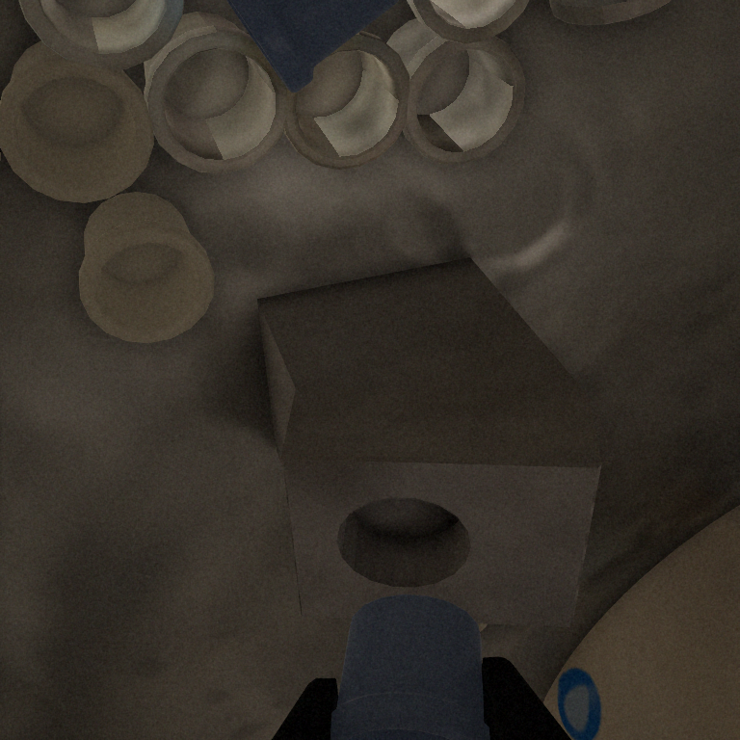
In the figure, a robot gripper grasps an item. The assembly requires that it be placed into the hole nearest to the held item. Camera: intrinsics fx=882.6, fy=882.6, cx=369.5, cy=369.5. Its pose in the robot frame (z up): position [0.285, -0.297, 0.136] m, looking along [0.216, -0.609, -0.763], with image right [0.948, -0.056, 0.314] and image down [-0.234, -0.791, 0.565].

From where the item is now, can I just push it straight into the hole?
No. Tilt the item's rear end 5 degrees toward the viewer, pivoting on its leading end. Shift the item 2 mm to the left and 9 mm away from the viewer. Then push it straight in.
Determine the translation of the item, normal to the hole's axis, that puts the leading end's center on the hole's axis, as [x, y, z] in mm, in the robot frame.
[-2.5, -9.0, -1.0]
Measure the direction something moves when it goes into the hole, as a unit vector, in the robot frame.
[0.38, 0.00, -0.92]
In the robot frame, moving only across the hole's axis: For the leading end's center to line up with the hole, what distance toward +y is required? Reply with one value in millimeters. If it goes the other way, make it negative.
-9
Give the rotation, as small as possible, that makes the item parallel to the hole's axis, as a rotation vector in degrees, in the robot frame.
[-4, 2, -2]
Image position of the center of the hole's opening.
(403, 544)
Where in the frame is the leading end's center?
(415, 629)
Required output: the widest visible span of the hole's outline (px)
135 px
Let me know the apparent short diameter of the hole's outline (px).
89 px
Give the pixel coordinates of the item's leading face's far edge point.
(413, 662)
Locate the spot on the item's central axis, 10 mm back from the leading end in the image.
(410, 703)
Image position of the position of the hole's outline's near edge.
(405, 497)
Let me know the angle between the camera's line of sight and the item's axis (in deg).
59 degrees
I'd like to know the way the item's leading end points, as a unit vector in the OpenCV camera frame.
[0.09, -0.68, 0.73]
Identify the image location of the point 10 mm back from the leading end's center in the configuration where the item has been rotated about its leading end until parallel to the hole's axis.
(412, 699)
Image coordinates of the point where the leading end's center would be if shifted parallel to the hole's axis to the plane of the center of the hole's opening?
(419, 504)
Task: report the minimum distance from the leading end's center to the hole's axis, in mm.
9 mm
